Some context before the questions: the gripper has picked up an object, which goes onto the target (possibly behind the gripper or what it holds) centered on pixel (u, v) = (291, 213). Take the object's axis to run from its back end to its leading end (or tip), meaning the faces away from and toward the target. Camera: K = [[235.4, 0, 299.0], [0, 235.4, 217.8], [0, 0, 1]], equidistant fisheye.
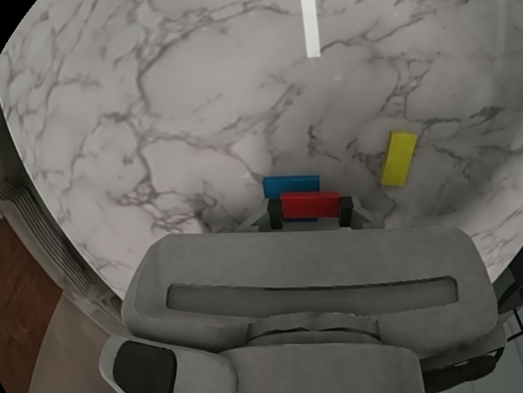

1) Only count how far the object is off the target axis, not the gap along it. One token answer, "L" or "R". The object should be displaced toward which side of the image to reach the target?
L

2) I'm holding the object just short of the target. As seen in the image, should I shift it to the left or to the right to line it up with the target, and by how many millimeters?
To the left, 15 mm

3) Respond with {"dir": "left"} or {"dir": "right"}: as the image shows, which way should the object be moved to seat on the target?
{"dir": "left"}

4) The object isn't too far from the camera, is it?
No, it isn't.
